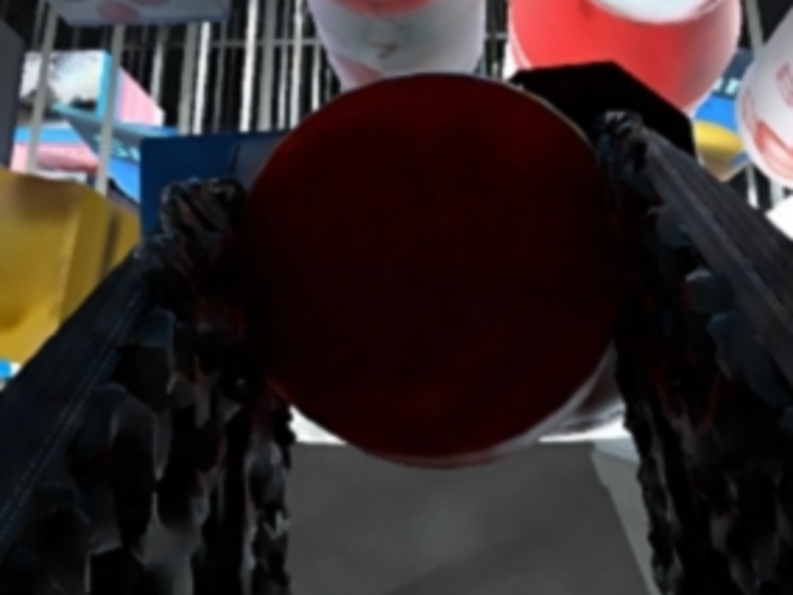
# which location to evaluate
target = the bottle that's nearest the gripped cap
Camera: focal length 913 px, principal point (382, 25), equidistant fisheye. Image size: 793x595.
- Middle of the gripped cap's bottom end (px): (442, 292)
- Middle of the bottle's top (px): (579, 176)
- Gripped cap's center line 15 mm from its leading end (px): (428, 255)
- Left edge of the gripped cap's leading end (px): (267, 294)
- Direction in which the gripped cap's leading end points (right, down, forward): [0.13, 0.45, 0.89]
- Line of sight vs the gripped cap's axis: 11 degrees
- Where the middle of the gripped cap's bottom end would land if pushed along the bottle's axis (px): (443, 297)
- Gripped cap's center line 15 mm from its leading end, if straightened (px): (436, 266)

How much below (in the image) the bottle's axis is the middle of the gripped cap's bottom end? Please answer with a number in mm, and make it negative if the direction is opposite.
11

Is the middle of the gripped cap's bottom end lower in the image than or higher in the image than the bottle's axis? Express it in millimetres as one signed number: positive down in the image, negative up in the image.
11

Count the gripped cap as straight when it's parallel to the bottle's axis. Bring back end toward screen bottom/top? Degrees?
Toward screen bottom, 3°

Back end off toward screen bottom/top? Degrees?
Toward screen top, 3°

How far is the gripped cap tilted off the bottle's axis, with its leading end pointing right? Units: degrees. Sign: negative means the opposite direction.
2
